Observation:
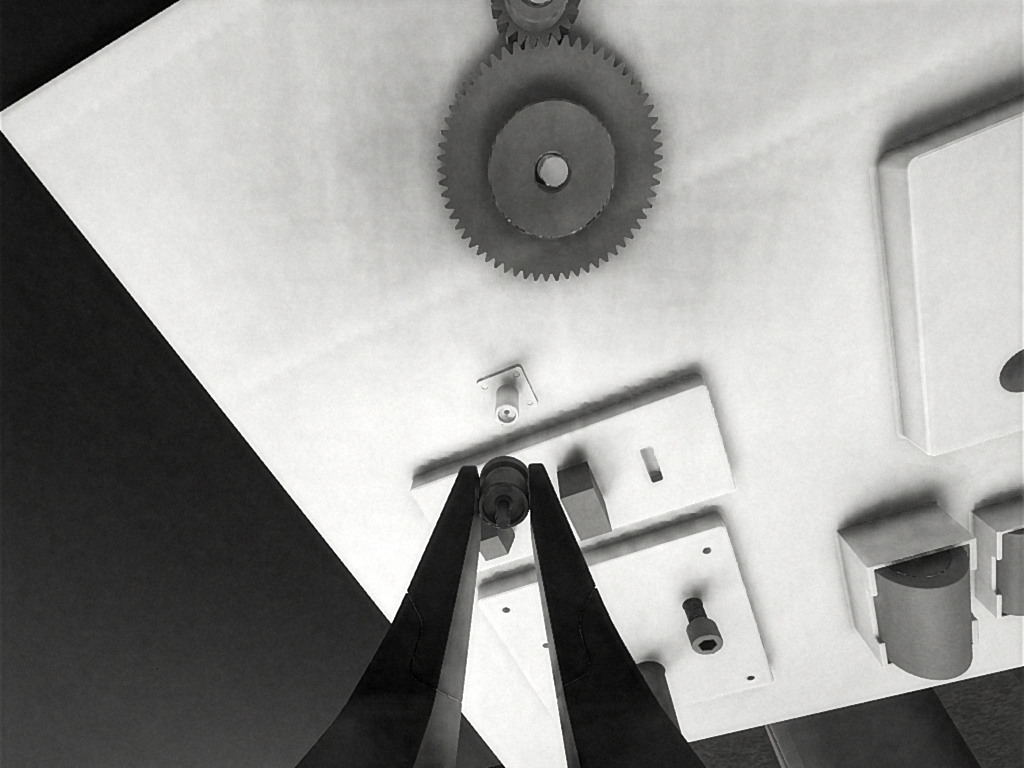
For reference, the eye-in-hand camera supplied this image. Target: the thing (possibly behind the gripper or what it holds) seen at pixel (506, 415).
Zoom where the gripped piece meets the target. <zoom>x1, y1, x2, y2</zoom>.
<zoom>410, 370, 630, 590</zoom>
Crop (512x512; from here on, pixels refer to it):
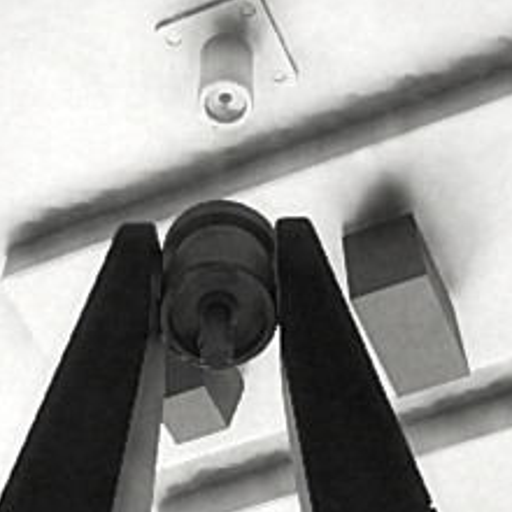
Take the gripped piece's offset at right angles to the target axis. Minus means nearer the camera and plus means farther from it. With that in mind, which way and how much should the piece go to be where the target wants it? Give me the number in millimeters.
-4.0 mm
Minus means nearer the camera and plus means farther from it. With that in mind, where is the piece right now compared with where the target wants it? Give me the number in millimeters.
+4.0 mm
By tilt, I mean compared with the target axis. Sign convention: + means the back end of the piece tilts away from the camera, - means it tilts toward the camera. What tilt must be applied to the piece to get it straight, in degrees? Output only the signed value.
+9
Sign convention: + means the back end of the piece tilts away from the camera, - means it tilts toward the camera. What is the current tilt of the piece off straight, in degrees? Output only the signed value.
-9
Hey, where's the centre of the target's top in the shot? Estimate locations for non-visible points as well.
(225, 105)
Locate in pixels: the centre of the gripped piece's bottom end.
(222, 252)
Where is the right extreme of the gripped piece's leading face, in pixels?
(282, 254)
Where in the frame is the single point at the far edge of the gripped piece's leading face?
(220, 305)
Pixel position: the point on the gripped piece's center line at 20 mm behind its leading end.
(216, 342)
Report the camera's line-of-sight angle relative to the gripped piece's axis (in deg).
28°
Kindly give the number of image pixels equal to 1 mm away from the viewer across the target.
6.0
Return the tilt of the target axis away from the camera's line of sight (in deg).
30°
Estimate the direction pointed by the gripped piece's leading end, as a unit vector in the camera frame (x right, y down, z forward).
[0.02, -0.29, 0.96]
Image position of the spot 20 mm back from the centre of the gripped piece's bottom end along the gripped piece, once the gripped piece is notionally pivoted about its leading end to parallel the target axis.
(218, 367)
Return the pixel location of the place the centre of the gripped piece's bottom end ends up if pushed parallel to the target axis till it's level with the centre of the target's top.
(225, 129)
